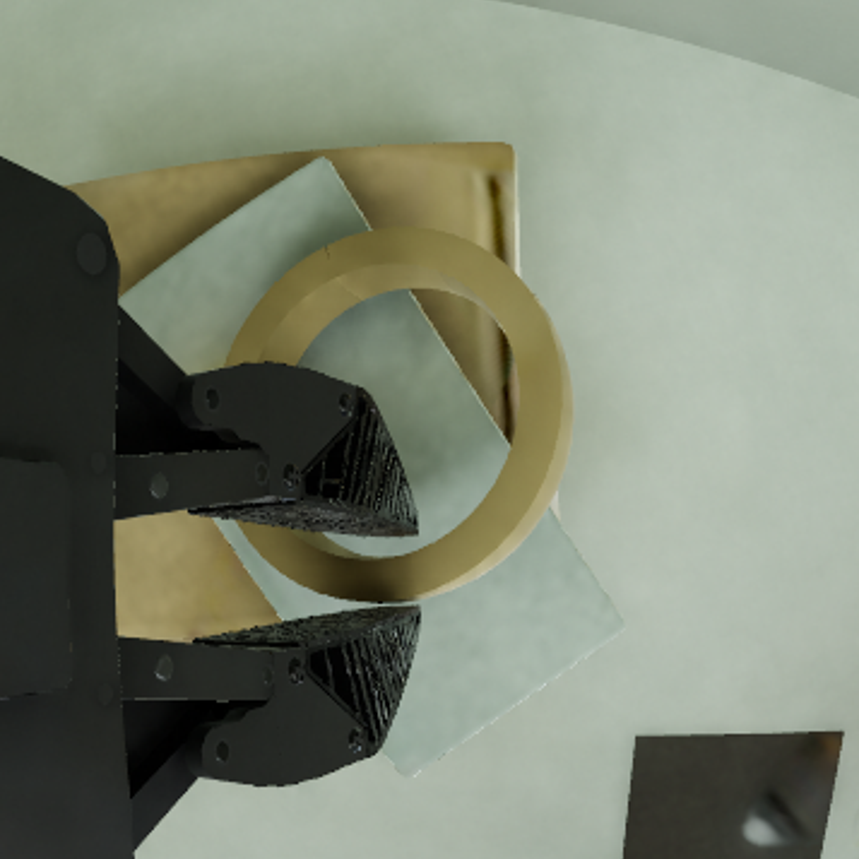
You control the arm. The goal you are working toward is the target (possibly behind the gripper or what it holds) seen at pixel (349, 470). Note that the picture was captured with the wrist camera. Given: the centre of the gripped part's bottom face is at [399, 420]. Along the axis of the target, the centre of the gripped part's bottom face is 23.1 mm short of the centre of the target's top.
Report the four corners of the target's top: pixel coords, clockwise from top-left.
[92, 317], [323, 152], [630, 627], [406, 783]
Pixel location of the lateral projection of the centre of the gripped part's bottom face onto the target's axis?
[339, 472]
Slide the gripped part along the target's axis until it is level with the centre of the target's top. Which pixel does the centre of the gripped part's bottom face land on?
[404, 423]
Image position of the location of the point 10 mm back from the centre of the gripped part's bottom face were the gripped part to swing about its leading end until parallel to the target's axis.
[397, 418]
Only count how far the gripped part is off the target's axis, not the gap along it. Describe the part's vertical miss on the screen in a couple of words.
Too far up
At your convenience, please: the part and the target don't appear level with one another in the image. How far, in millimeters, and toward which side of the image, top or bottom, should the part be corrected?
Toward the bottom, 14 mm
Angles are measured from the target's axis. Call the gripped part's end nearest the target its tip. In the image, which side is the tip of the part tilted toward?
Right
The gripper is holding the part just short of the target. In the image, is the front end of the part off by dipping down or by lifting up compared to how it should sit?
down
